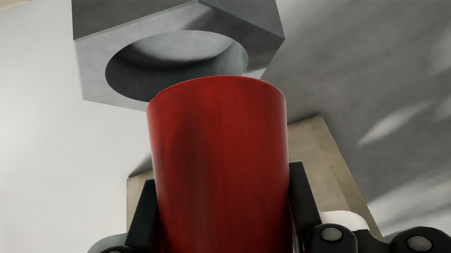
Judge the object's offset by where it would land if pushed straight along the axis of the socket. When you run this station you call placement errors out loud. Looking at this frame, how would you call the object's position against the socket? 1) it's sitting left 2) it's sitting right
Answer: 2
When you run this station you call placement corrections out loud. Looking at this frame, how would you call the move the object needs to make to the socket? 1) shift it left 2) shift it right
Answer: 1
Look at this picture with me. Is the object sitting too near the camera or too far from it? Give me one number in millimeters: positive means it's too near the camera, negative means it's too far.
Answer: +7.8 mm
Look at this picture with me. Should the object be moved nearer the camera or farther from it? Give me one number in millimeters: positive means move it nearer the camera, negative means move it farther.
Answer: -7.8 mm
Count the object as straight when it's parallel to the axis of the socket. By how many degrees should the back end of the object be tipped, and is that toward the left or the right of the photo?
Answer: 4°, toward the right.
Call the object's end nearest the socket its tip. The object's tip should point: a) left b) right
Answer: a
